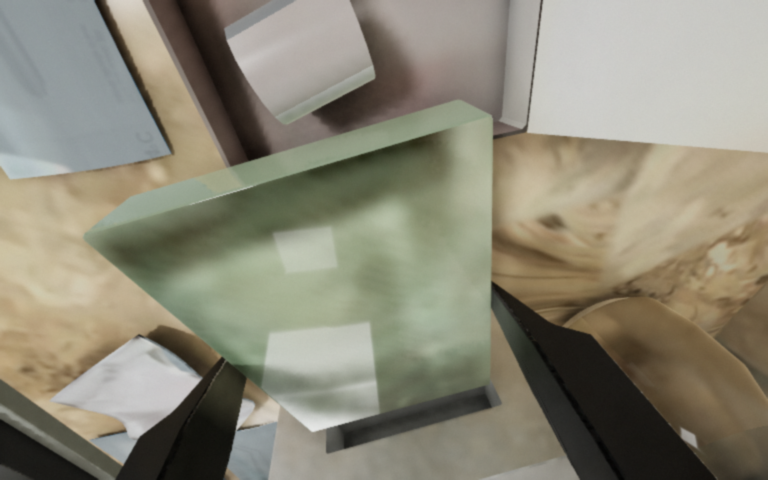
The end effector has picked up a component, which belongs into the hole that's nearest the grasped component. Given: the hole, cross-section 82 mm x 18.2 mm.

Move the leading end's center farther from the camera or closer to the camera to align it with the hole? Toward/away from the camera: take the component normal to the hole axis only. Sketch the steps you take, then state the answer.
Leading end at (397, 389), hole at (409, 408)
Gap along the axis ≈ 13.6 mm
Pushed straight in, it lands at (402, 403)
Its miss has a component of 7.1 px farther from the camera
Scale that way ≈ 2.19 px/mm
Offset = 7.1 / 2.19 = 3.2 mm
Final answer: Closer
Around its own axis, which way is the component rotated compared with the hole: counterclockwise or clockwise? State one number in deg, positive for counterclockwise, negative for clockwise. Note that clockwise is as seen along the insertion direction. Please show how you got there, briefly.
Across its leading end, its midline runs from (312, 412) to (482, 366)
Matched to the hole, that would run from (312, 414) to (482, 365)
So it's rolled about 1° clockwise
Final answer: -1
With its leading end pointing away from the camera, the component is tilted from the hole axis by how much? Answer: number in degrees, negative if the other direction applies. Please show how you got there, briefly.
Leading end at (397, 389)
50 mm back along its center line: (367, 327)
If it were straight, that would be at (368, 319)
The difference has a component of 7.1 px closer to the camera
At about 2.23 px/mm, that's 7.1 / 2.23 = 3.2 mm
Its back end leans asin(3.2 / 50) = 4° that way, so its leading end points farther from the camera
Final answer: 4
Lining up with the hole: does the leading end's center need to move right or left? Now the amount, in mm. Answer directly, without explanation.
2.3 mm right
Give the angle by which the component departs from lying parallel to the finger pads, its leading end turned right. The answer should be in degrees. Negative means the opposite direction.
0
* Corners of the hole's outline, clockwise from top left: (326, 411), (484, 366), (502, 404), (325, 454)
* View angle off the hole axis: 25 degrees
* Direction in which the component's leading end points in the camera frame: [0.23, 0.76, 0.61]
